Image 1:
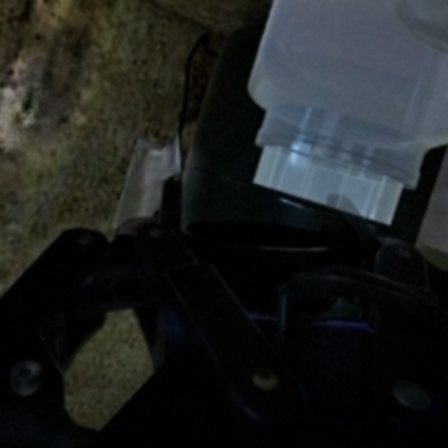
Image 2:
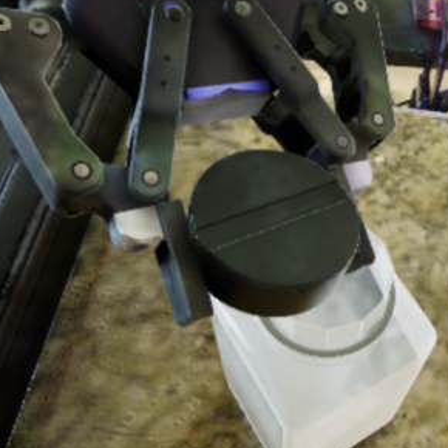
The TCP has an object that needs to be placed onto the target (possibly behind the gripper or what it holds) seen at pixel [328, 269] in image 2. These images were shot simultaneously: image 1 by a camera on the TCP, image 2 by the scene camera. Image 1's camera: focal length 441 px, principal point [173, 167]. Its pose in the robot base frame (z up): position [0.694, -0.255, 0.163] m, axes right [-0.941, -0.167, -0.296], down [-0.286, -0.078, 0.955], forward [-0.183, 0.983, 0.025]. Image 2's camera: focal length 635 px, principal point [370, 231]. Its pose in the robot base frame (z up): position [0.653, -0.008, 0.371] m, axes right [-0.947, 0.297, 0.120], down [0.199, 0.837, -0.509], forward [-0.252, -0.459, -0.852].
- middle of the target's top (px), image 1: [318, 202]
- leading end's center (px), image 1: [258, 233]
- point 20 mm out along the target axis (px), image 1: [301, 255]
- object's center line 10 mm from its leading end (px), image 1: [256, 262]
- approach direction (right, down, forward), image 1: [0.30, -0.95, -0.03]
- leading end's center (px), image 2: [267, 246]
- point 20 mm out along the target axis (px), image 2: [332, 242]
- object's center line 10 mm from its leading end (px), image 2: [273, 229]
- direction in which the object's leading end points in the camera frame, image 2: [-0.32, 0.58, 0.75]
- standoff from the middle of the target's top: 16 mm
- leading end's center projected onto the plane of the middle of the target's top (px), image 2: [267, 267]
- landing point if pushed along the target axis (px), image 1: [272, 188]

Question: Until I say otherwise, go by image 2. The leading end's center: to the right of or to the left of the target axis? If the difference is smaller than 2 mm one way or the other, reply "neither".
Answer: left

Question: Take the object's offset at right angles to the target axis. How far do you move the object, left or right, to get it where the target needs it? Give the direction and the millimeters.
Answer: 22 mm right

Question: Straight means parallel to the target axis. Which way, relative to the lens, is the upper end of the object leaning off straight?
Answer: Away from the lens

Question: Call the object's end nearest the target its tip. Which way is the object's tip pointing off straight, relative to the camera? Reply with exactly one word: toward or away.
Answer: toward

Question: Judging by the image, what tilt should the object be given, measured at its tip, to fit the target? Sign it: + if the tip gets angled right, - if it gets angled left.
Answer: 12°

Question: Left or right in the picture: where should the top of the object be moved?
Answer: Left

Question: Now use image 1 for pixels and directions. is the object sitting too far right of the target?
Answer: no

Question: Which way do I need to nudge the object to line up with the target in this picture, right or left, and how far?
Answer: Right, 16 mm

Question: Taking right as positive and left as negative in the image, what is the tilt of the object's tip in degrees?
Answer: -13°

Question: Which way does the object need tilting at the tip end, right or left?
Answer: Right
